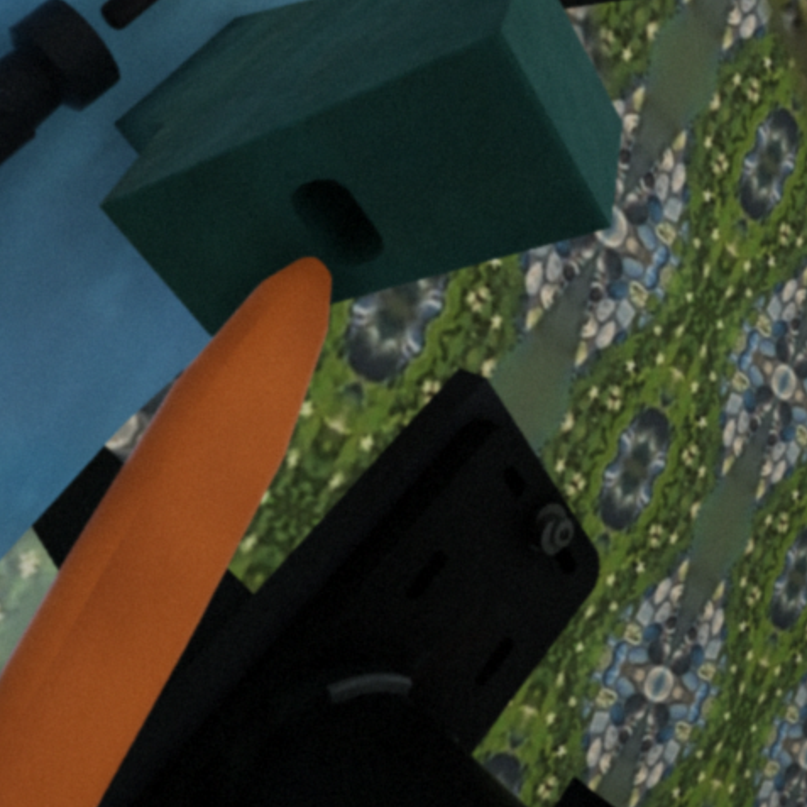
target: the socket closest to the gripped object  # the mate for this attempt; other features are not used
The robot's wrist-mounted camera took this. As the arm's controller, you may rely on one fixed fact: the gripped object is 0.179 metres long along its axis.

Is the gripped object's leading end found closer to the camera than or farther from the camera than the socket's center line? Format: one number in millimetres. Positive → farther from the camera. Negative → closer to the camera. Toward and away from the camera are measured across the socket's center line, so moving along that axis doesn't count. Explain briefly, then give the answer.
Leading end at (313, 270), socket at (337, 223)
Gap along the axis ≈ 6.3 mm
Pushed straight in, it lands at (326, 244)
Its miss has a component of 23.2 px farther from the camera
Scale that way ≈ 4.73 px/mm
Offset = 23.2 / 4.73 = 4.9 mm
Answer: 4.9
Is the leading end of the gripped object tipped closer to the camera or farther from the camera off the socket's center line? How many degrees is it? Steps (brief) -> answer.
Leading end at (313, 270)
50 mm back along its center line: (141, 575)
If it were straight, that would be at (169, 574)
The difference has a component of 15.0 px farther from the camera
At about 3.81 px/mm, that's 15.0 / 3.81 = 3.9 mm
Its tail end leans asin(3.9 / 50) = 4° that way, so its leading end points closer to the camera
Answer: Closer, 4°
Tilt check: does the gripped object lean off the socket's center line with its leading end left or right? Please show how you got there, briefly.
Leading end at (313, 270)
50 mm back along its center line: (141, 575)
If it were straight, that would be at (169, 574)
The difference has a component of 25.3 px left
At about 9.1 px/mm, that's 25.3 / 9.1 = 2.8 mm
Its tail end leans asin(2.8 / 50) = 3° that way, so its leading end points right
Answer: Right
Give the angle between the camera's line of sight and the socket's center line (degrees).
43°
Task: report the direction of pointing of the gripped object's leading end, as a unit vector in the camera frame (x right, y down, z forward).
[0.39, -0.64, 0.66]
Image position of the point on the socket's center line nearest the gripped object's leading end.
(324, 250)
